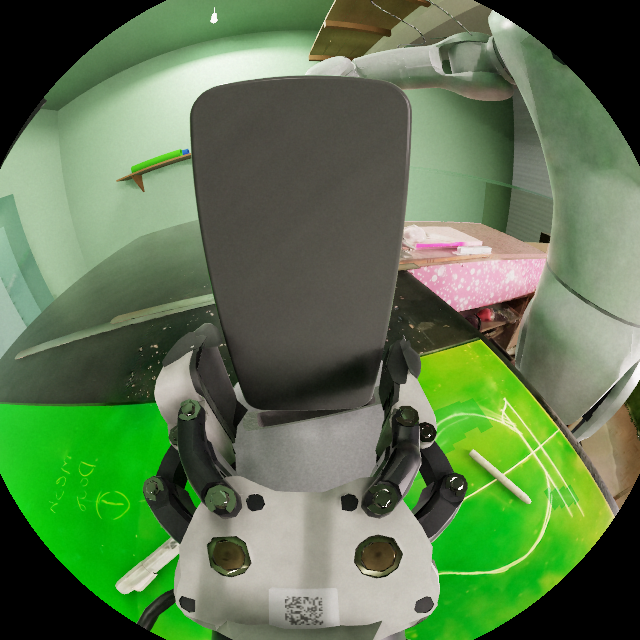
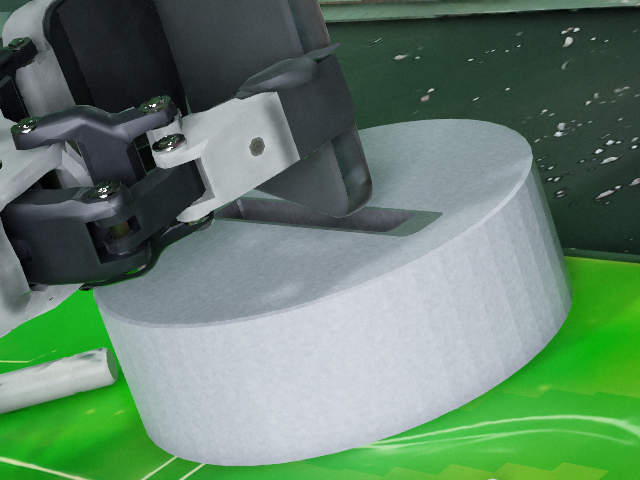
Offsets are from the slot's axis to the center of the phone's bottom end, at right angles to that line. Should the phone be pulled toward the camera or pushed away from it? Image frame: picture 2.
pulled
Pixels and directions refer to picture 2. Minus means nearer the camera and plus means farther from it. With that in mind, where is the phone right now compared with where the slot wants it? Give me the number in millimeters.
+4 mm
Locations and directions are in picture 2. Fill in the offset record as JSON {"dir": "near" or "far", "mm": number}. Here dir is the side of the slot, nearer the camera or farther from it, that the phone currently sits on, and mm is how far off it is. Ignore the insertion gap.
{"dir": "far", "mm": 4}
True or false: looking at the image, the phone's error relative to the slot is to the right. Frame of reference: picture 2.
False
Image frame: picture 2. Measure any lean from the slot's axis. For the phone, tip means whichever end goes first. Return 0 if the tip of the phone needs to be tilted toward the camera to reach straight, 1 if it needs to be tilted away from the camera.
0
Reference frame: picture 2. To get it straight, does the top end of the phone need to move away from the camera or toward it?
Away
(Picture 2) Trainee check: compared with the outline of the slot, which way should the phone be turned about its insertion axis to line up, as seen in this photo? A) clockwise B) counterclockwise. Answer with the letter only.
B
